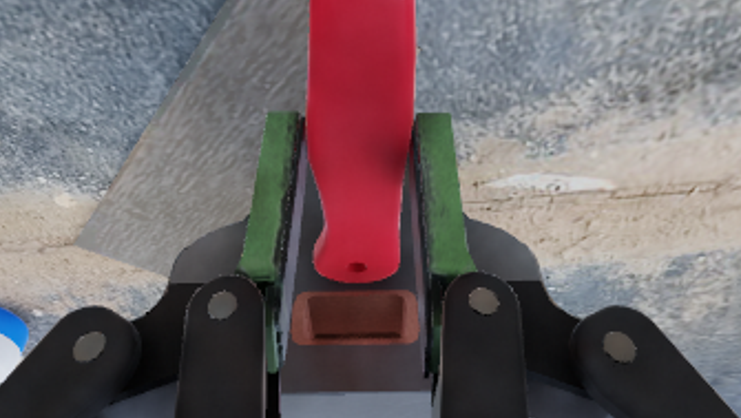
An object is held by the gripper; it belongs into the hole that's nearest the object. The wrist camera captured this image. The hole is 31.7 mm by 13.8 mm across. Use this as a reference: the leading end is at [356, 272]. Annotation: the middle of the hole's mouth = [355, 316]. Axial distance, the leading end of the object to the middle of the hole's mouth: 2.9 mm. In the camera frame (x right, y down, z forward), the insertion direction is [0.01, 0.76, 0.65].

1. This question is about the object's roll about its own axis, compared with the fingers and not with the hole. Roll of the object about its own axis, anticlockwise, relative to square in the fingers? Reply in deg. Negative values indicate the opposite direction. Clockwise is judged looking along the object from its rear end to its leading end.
0
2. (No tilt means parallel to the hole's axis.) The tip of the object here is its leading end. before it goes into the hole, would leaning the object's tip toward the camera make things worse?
no
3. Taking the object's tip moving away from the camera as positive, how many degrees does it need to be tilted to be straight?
-9°
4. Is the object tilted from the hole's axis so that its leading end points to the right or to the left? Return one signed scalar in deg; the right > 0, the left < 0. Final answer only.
-1
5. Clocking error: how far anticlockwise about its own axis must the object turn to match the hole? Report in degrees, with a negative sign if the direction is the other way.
0
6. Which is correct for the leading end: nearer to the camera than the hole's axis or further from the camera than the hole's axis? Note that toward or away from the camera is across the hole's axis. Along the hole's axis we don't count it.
further
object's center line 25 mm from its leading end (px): [356, 238]
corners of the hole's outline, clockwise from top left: [305, 296], [405, 294], [408, 338], [301, 339]
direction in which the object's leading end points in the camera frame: [-0.01, 0.65, 0.76]
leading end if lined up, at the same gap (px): [355, 311]
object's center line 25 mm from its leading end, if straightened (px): [354, 226]
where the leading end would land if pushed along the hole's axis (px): [356, 277]
